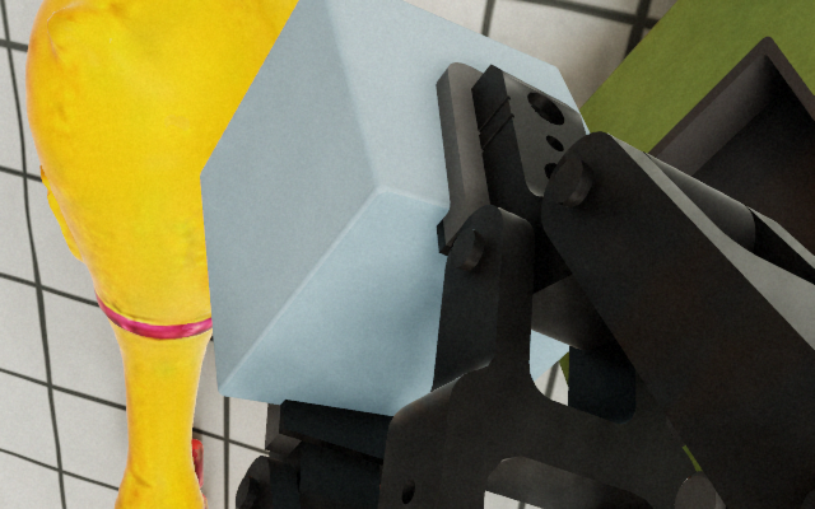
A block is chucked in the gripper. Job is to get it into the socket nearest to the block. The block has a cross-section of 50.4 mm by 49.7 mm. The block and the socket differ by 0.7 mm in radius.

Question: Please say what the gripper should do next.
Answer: Shift the block 12.8 mm up in the image and 18.9 mm toward the camera. Then guide it straight in.
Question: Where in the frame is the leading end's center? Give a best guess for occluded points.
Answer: [518, 250]
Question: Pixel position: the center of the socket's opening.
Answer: [720, 242]
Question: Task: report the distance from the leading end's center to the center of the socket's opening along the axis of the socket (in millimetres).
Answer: 27.8 mm
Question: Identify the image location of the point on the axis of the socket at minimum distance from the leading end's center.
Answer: [609, 202]
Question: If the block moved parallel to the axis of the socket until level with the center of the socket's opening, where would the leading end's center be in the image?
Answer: [626, 283]
